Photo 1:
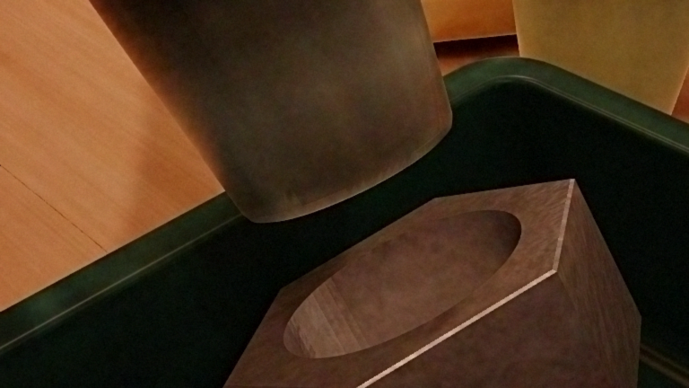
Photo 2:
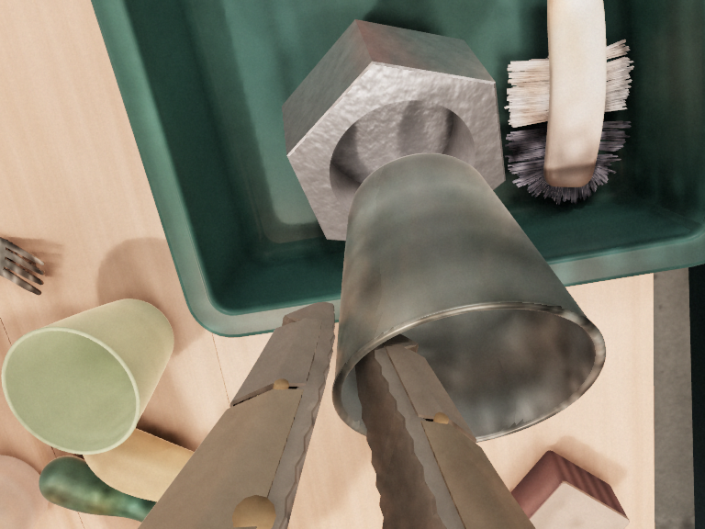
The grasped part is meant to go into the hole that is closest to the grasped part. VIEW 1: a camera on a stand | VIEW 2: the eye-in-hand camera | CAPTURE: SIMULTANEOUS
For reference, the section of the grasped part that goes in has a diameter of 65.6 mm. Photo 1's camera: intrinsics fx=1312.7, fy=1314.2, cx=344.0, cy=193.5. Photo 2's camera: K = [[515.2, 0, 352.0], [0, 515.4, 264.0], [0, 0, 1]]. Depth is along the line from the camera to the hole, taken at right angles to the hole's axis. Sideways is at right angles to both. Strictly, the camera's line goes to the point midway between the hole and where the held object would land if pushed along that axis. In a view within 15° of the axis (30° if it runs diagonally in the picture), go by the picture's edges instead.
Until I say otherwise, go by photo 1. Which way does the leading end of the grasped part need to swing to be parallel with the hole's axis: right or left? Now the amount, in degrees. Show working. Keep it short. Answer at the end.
Leading end at (351, 172)
30 mm back along its center line: (297, 60)
If it were straight, that would be at (292, 63)
The difference has a component of 5.4 px right
At about 4.23 px/mm, that's 5.4 / 4.23 = 1.3 mm
Its tail end leans asin(1.3 / 30) = 2° that way, so its leading end points left
So: Right, 2°
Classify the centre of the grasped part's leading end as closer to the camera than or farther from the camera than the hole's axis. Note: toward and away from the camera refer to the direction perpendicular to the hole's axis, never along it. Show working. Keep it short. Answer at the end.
Photo 1: leading end at (351, 172), hole at (400, 280)
Photo 2: leading end at (417, 208), hole at (402, 169)
Let g be the gap along the axis, d the offset away from photo 1's camera, and s the offset to the right in photo 1
s ≈ 2.0 mm
In photo 1 it looks 28.6 mm out along the axis: 0.94 g + 0.34 d = 28.6
In photo 2 it looks 0.1 mm across the axis (right is positive): -0.66 d - 0.75 s = 0.1
Solving: g = 31.3 mm, d = -2.4 mm
So: Closer
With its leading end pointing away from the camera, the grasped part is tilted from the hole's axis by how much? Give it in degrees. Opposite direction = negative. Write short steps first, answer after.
If it were straight, the grasped part would be seen about 75° from end-on
It's seen about 78° from end-on
Its tail end leans 78 - 75 = 3° farther from the camera, so its leading end points closer to the camera
So: -3
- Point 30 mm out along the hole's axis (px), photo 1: (345, 178)
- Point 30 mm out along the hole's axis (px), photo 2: (418, 211)
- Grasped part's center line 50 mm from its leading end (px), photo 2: (444, 306)
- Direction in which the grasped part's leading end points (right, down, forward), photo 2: [-0.09, -0.73, 0.68]
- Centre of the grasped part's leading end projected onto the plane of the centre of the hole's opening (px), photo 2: (401, 164)
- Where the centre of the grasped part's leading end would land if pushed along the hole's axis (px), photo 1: (408, 279)
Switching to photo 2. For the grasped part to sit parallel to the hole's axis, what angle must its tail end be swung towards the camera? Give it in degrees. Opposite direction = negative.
1
